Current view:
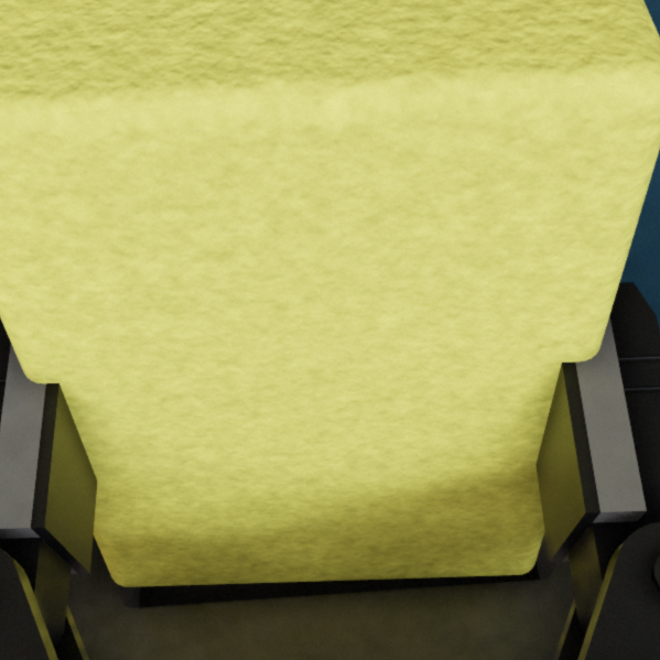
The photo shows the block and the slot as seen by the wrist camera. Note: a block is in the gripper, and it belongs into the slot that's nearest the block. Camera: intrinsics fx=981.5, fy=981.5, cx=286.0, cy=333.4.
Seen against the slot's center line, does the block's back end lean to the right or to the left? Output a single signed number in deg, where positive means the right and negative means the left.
1.9

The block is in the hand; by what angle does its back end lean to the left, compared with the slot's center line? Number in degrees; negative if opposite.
-1.9

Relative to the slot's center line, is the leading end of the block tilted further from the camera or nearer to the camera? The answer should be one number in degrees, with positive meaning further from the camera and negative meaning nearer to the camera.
-0.9

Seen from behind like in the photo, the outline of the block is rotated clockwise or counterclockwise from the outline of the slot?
clockwise

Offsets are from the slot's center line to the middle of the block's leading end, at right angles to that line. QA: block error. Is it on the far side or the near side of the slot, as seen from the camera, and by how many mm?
Near side, 1.6 mm

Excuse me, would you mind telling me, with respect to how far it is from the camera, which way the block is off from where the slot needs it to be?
Too near the camera

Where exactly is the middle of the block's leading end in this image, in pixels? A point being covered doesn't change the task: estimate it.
[320, 515]

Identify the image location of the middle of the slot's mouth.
[330, 511]

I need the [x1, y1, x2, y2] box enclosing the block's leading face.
[114, 445, 533, 591]

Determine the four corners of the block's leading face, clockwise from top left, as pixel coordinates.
[129, 459], [509, 445], [533, 578], [114, 591]

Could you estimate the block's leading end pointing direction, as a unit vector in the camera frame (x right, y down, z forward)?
[0.06, 0.64, 0.77]

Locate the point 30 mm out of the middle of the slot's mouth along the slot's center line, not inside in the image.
[319, 416]

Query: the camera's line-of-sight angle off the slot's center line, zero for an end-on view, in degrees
28.5

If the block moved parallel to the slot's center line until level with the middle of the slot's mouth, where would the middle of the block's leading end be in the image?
[320, 520]

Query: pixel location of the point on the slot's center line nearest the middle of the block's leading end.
[329, 506]

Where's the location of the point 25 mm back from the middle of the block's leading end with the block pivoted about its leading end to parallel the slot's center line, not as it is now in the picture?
[310, 437]
